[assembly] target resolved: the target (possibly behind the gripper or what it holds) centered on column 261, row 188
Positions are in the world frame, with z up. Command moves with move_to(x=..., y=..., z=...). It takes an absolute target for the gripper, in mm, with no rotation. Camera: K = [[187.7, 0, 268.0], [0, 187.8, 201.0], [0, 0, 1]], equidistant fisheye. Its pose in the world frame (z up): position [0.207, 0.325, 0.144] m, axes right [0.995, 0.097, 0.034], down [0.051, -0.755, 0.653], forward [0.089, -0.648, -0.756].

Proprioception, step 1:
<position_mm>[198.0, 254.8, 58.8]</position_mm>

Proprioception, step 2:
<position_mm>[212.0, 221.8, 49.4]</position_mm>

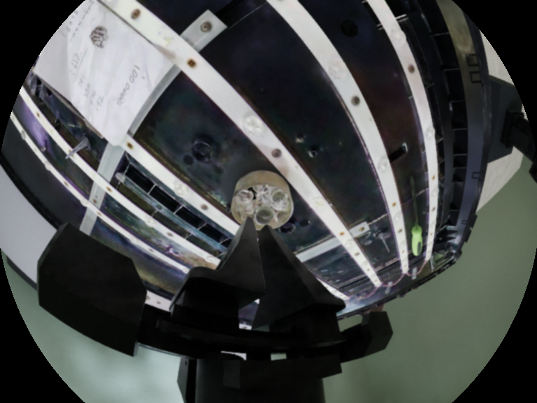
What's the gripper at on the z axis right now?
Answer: 49.4 mm
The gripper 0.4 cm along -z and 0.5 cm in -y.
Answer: move_to(x=212.0, y=216.8, z=45.4)
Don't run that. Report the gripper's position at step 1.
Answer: [198.0, 254.8, 58.8]
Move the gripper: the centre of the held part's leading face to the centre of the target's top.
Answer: move_to(x=211.1, y=221.8, z=17.4)
